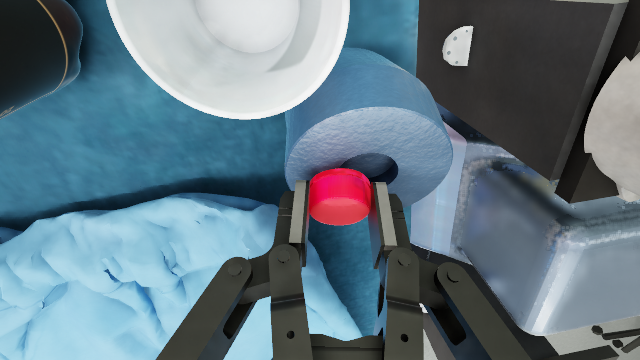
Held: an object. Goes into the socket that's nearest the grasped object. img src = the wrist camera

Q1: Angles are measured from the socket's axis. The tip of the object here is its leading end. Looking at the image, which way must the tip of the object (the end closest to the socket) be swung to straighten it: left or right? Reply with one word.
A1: left
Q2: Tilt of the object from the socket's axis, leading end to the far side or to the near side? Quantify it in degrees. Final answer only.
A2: near side, 4°
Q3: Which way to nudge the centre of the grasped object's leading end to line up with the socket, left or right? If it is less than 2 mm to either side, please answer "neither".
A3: right
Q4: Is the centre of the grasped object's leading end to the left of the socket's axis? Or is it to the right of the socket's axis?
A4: left
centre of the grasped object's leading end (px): (339, 185)
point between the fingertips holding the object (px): (339, 201)
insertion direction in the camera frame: [-0.03, -0.78, 0.63]
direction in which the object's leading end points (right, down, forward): [0.03, -0.83, 0.56]
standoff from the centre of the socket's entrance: 0.7 cm
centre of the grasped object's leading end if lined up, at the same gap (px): (368, 184)
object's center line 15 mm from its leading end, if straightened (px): (341, 209)
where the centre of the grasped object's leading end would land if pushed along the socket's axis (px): (338, 175)
